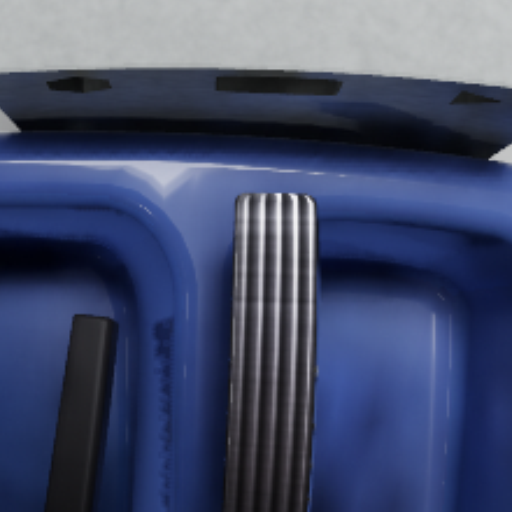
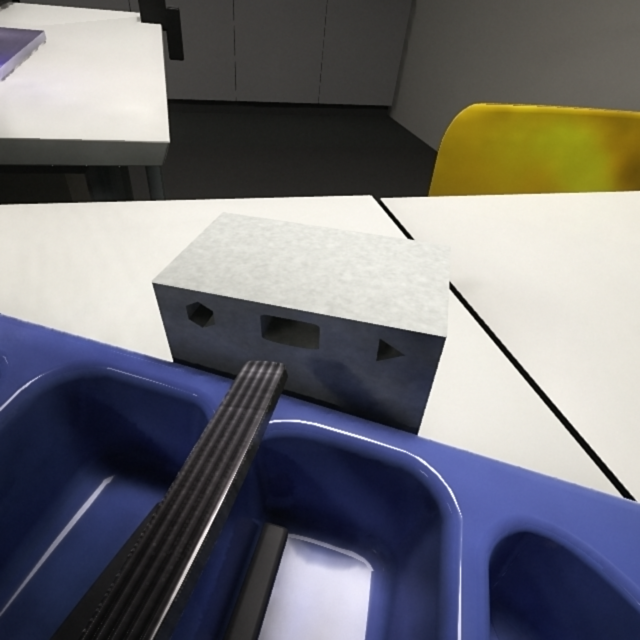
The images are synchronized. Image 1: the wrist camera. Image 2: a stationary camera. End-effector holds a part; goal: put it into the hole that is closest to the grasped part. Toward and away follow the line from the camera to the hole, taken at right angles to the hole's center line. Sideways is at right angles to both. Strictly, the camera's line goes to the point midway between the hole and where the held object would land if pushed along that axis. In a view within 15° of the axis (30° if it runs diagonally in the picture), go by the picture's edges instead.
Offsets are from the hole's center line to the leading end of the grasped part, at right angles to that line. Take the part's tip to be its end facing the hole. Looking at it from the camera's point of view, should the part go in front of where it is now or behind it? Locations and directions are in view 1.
behind
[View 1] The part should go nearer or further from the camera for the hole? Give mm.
Further, 2.0 mm.
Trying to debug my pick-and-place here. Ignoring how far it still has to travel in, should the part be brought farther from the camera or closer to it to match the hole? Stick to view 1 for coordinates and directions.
Farther
